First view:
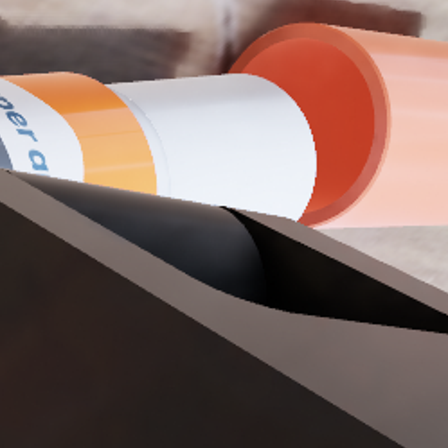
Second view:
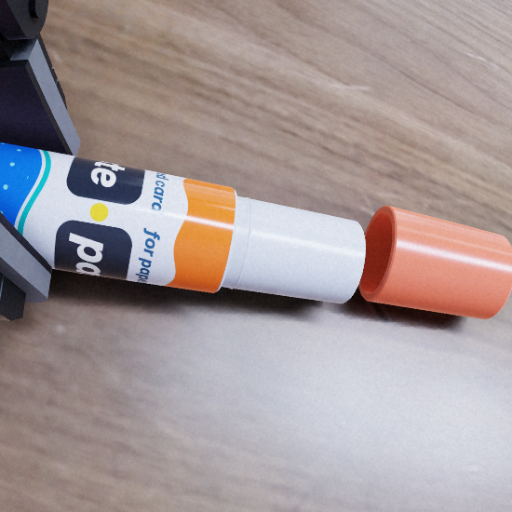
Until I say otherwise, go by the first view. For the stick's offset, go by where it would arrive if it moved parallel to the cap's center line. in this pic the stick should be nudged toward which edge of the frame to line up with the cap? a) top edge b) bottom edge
a
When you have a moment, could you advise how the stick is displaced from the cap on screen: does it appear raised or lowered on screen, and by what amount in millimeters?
Lowered, 4.4 mm
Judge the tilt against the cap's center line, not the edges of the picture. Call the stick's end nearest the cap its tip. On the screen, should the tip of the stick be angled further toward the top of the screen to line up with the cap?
No
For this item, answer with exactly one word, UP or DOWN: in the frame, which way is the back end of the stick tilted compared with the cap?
DOWN
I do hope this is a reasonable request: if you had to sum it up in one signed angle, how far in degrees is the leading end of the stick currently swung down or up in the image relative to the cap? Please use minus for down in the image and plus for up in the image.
+6°
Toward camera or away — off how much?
2.1 mm away from the camera.
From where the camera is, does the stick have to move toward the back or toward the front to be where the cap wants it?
front
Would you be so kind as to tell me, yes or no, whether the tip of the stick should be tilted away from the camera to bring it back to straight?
No
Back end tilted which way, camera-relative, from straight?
Toward the camera.
